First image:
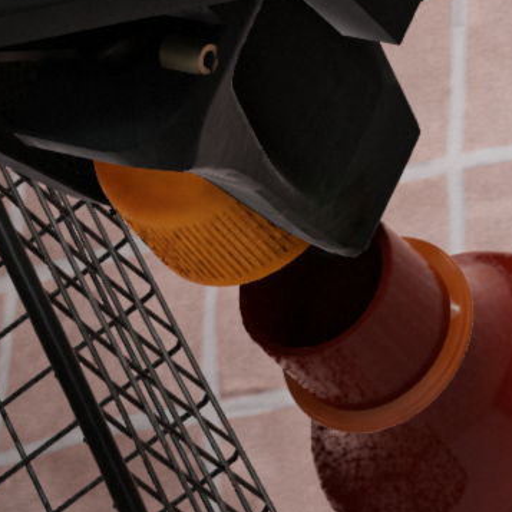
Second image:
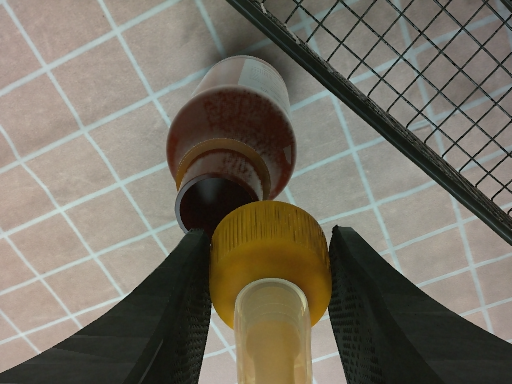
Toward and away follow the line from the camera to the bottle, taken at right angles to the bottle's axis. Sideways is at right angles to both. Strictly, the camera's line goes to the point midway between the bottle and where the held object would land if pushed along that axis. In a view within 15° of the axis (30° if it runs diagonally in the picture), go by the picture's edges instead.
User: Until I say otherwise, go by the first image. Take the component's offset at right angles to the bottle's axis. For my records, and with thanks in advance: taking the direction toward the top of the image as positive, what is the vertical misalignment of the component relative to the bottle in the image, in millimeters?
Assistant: +4 mm
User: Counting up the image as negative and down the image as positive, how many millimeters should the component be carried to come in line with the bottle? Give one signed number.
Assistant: +4 mm
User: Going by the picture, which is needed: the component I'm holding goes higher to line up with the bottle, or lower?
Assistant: lower
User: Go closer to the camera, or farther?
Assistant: Closer.
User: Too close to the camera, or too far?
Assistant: Too far.
